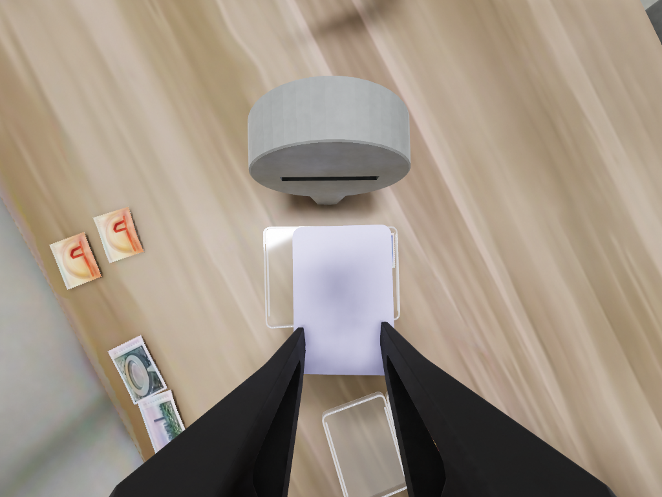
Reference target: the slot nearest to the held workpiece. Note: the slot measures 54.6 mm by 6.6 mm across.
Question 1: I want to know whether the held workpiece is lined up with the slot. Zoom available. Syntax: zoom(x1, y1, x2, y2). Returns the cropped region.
zoom(200, 130, 480, 410)
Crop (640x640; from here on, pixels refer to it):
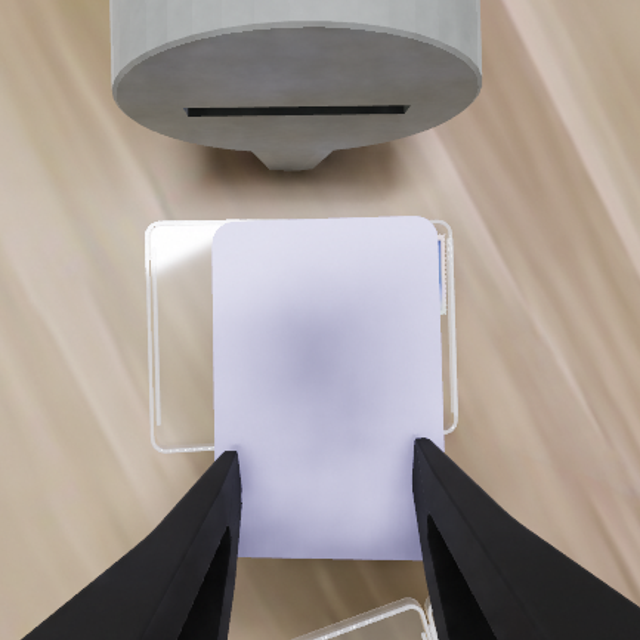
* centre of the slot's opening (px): [297, 111]
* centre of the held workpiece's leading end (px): [322, 219]
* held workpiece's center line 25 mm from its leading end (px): [325, 328]
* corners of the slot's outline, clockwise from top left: [183, 108], [411, 105], [404, 113], [188, 116]
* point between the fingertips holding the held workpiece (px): [325, 466]
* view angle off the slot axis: 72°
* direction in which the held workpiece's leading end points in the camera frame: [-0.02, -1.00, 0.04]
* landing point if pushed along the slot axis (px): [319, 100]

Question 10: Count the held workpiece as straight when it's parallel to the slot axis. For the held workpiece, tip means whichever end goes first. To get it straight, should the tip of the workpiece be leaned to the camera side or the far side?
Lean it 2° to the camera side.

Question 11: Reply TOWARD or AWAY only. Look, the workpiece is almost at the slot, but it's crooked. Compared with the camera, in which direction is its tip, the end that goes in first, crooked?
AWAY

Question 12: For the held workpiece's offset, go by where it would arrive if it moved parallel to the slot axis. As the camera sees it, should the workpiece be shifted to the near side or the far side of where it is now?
the far side

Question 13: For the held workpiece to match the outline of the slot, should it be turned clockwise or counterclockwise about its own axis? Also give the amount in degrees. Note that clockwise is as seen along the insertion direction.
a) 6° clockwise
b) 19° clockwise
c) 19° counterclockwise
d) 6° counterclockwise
a
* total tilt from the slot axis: 2°
